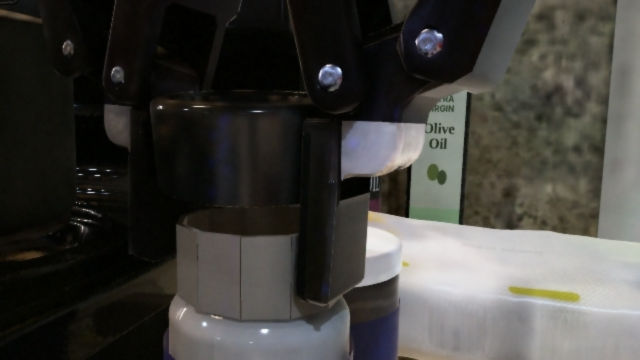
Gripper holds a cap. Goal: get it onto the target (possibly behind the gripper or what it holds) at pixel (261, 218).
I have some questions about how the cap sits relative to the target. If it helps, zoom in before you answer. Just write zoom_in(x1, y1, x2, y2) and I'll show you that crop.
zoom_in(90, 0, 390, 300)
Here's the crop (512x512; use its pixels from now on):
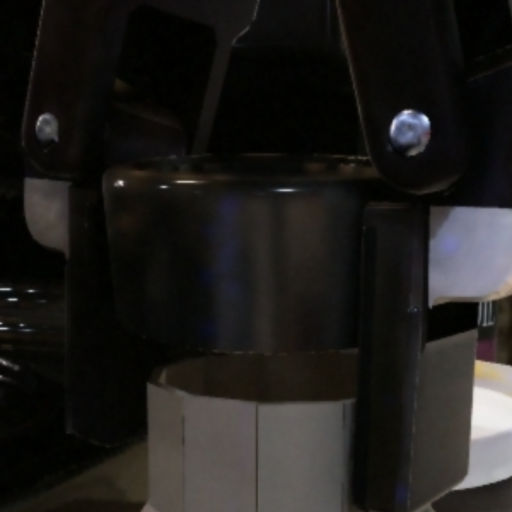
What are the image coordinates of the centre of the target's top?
[293, 372]
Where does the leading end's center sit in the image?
[282, 315]
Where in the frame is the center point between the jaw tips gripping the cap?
[262, 473]
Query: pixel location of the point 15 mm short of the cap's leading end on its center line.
[277, 208]
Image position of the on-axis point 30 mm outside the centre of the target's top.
[294, 154]
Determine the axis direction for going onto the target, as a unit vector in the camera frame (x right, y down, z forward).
[-0.02, 0.99, 0.12]
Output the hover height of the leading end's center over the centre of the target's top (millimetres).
7.7
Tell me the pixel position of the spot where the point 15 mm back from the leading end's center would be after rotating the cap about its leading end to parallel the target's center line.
[282, 208]
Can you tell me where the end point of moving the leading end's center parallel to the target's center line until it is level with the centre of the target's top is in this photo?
[282, 368]
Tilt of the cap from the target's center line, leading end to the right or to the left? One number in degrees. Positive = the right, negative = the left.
+3
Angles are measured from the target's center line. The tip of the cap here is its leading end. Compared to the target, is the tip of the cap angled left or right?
Right.
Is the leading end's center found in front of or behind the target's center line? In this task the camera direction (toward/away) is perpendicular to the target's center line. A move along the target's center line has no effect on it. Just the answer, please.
behind
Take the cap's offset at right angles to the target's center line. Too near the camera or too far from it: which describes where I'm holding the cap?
Too far from it.
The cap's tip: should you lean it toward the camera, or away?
toward
